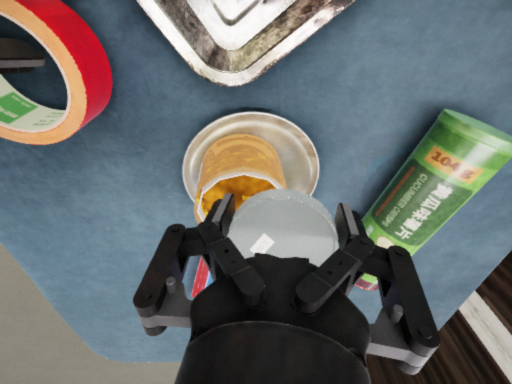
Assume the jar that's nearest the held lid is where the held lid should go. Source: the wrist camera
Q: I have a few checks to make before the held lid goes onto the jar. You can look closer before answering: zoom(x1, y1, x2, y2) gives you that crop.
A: zoom(140, 90, 390, 340)
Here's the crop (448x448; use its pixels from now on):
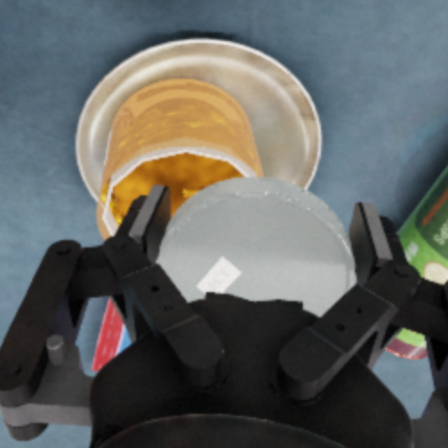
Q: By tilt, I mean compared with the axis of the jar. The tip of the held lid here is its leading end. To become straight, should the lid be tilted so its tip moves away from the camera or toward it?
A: It should be tilted so its tip moves toward the camera.
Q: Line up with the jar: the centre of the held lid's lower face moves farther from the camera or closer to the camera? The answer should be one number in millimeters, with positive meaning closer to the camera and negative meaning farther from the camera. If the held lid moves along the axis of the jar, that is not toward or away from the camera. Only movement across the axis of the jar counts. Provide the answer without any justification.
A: +9
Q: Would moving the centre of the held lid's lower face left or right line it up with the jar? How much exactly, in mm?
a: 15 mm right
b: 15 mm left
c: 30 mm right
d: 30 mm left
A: d
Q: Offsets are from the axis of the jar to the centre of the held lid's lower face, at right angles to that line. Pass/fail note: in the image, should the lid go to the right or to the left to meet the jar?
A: To the left
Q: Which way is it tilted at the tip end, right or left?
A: right
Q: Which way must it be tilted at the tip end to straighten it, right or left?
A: left
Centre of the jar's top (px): (185, 217)
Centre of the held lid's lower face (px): (254, 263)
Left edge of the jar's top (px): (104, 225)
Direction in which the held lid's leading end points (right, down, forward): [0.12, -0.40, 0.91]
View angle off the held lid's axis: 34°
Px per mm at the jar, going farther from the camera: 1.6
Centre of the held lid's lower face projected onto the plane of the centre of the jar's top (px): (247, 225)
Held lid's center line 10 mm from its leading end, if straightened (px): (257, 281)
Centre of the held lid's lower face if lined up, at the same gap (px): (185, 256)
